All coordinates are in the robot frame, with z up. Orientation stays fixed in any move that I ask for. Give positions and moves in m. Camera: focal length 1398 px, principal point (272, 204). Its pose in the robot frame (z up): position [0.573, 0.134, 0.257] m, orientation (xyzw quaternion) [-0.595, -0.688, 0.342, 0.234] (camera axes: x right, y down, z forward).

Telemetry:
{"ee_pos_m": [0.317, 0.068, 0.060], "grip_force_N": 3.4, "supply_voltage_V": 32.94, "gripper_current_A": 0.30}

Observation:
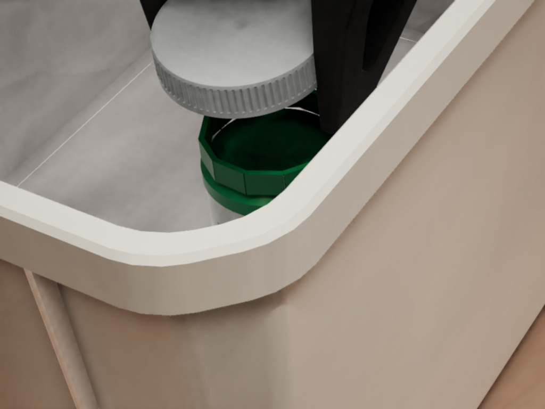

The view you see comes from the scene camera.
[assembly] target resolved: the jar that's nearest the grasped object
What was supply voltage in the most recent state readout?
32.94 V

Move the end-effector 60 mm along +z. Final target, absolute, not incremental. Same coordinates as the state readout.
[0.317, 0.068, 0.120]
